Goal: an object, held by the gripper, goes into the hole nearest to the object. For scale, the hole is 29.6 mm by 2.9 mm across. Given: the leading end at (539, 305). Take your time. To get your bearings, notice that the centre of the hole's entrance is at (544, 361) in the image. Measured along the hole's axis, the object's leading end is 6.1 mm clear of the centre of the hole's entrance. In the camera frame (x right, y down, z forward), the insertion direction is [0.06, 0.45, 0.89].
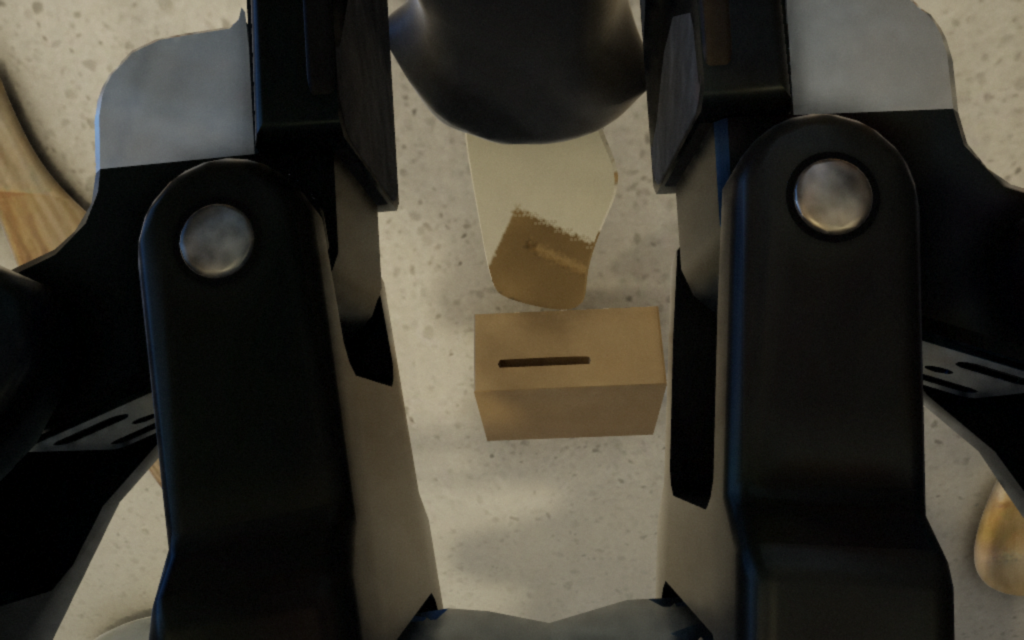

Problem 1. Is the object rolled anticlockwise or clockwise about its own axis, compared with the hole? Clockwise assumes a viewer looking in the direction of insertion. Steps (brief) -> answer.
Across its leading end, its midline runs from (520, 301) to (558, 309)
Matched to the hole, that would run from (519, 306) to (558, 304)
So it's rolled about 14° clockwise
Answer: Clockwise
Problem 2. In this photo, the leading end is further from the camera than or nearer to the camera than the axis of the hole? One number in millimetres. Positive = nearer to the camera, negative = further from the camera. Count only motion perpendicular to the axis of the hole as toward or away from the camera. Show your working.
Leading end at (539, 305), hole at (544, 361)
Gap along the axis ≈ 6.1 mm
Pushed straight in, it lands at (539, 313)
Its miss has a component of 47.9 px further from the camera
Scale that way ≈ 2.79 px/mm
Offset = 47.9 / 2.79 = 17.2 mm
Answer: -17.2
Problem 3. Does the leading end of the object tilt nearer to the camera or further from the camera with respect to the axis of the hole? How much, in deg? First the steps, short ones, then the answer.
Leading end at (539, 305)
50 mm back along its center line: (534, 263)
If it were straight, that would be at (532, 218)
The difference has a component of 41.6 px nearer to the camera
At about 3.2 px/mm, that's 41.6 / 3.2 = 13.0 mm
Its back end leans asin(13.0 / 50) = 15° that way, so its leading end points further from the camera
Answer: Further, 15°
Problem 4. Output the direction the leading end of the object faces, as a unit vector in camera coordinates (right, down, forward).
[0.05, 0.20, 0.98]
